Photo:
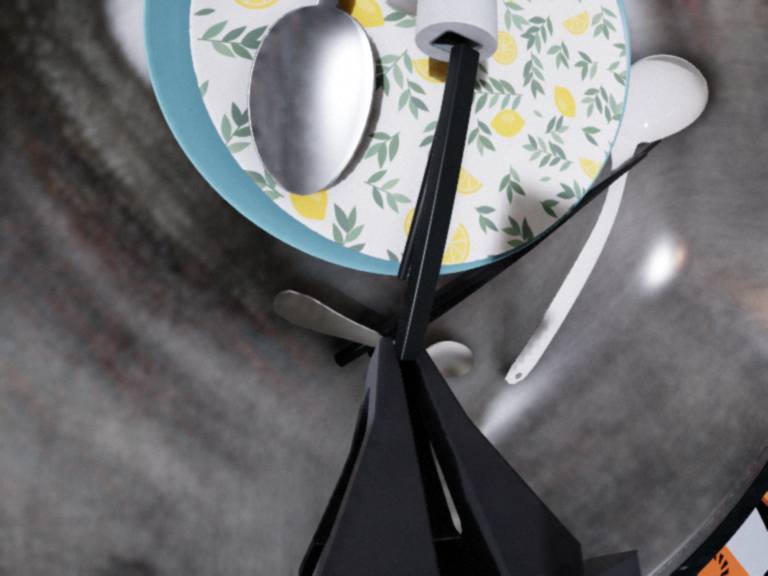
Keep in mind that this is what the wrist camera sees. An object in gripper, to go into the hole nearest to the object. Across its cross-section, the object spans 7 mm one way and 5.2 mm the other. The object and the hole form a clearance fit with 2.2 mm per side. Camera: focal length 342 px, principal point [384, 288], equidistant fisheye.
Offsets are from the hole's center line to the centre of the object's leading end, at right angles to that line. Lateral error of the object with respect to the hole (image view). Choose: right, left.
Right

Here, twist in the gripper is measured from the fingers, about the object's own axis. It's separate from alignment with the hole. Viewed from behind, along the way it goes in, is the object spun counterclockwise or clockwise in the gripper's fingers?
clockwise

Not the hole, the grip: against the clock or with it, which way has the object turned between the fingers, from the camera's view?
with

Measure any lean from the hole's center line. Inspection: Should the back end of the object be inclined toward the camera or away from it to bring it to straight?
The back end should be inclined 3.7° toward the camera.

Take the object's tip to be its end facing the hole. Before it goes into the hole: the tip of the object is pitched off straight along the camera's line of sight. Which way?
Toward the lens

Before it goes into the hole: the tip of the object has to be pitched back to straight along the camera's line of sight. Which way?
Away from the lens

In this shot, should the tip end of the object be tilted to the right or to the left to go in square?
It should be tilted to the left.

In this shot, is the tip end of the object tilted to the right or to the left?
It's tilted to the right.
